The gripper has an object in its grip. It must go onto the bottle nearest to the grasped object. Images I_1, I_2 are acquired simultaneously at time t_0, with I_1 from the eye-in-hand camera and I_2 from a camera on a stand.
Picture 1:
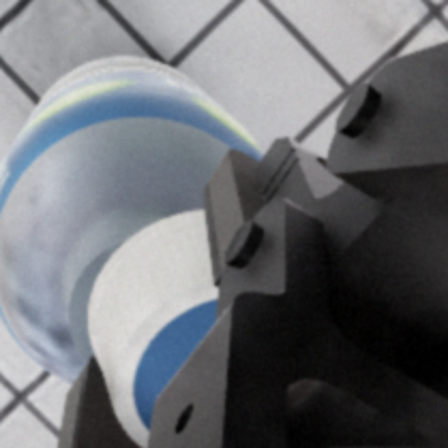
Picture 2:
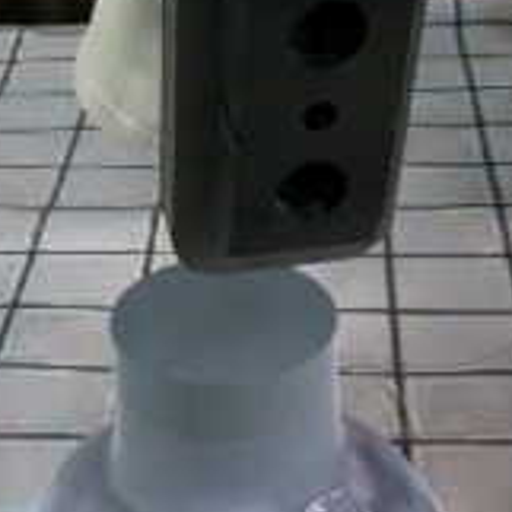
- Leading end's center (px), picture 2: (214, 106)

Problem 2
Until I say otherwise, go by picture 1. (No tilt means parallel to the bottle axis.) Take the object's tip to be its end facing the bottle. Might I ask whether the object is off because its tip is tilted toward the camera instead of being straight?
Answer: Yes

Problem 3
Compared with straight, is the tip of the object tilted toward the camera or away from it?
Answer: The tip is tilted 18° toward the camera.
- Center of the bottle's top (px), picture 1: (146, 315)

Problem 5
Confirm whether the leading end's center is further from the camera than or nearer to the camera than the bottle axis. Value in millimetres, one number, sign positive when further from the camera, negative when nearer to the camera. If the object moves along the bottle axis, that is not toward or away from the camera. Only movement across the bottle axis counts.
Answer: -5.6

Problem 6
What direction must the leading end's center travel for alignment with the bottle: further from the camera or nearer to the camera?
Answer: Further
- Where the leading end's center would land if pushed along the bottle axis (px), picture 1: (186, 271)
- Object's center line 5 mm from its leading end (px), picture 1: (206, 326)
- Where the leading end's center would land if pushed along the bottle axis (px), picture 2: (221, 270)

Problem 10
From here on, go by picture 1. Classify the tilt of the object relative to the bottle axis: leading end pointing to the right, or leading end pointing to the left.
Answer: Left

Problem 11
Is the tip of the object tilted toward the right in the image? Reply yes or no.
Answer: no
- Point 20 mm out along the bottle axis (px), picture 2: (216, 154)
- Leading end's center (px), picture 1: (197, 307)
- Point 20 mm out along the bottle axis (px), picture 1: (152, 354)
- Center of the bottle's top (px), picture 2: (223, 316)
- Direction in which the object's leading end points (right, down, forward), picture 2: [-0.27, 0.78, 0.56]

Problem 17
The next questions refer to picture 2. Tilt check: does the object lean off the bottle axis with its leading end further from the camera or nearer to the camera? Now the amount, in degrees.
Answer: Further, 6°

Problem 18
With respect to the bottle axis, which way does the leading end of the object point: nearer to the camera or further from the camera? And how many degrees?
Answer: Further, 6°
